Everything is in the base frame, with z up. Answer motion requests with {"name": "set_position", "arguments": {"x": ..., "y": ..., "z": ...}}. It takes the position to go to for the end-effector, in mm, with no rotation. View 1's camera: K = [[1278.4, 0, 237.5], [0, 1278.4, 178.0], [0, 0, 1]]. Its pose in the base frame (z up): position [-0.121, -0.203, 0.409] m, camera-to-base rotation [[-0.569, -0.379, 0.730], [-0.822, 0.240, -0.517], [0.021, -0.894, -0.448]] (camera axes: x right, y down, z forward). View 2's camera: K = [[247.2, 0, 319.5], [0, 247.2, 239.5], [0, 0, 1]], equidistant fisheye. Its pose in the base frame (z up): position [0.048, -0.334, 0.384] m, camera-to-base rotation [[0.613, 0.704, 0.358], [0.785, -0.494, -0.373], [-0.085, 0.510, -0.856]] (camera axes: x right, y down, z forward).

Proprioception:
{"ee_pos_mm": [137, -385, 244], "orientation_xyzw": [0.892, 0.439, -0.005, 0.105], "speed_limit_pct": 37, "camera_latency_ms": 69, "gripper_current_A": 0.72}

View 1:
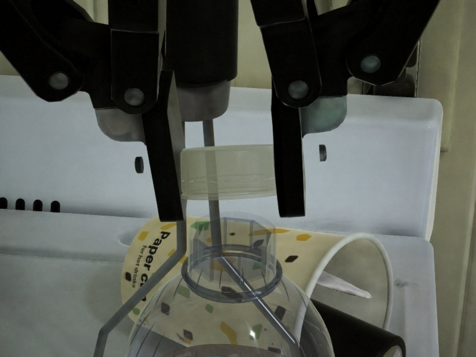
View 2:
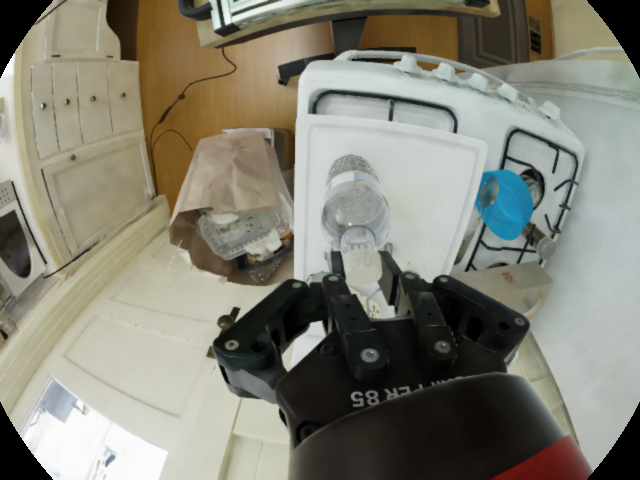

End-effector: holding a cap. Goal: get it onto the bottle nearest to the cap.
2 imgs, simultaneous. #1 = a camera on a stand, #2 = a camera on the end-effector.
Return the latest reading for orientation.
[0.892, 0.439, -0.005, 0.105]

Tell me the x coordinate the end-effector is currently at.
137 mm

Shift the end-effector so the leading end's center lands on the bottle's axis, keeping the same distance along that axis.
{"name": "set_position", "arguments": {"x": 136, "y": -385, "z": 244}}

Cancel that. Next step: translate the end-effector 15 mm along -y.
{"name": "set_position", "arguments": {"x": 137, "y": -400, "z": 244}}
